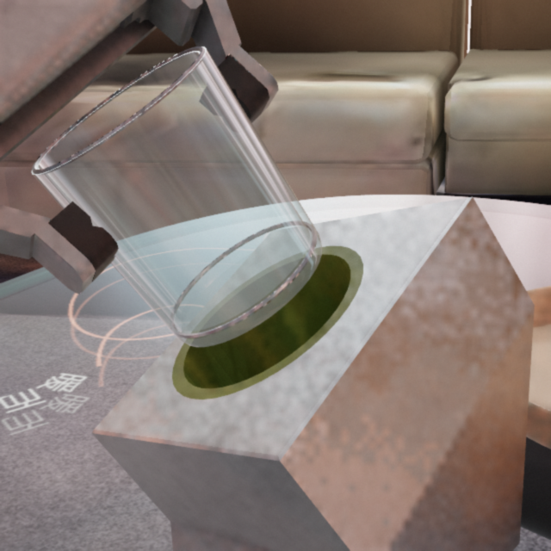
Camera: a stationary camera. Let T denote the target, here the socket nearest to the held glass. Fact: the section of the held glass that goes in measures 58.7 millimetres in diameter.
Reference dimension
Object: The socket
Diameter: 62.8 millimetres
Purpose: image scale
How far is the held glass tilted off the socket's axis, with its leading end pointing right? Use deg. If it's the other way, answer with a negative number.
0.3

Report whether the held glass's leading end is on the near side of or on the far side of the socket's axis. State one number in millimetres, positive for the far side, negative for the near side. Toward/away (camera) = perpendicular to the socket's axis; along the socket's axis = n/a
5.4

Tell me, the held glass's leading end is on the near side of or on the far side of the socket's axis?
far side
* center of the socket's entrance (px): [265, 317]
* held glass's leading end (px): [250, 288]
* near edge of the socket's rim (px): [291, 354]
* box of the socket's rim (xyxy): [184, 254, 350, 388]
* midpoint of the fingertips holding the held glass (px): [187, 189]
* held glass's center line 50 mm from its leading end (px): [158, 163]
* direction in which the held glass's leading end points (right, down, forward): [0.54, 0.75, 0.38]
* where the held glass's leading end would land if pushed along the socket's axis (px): [265, 309]
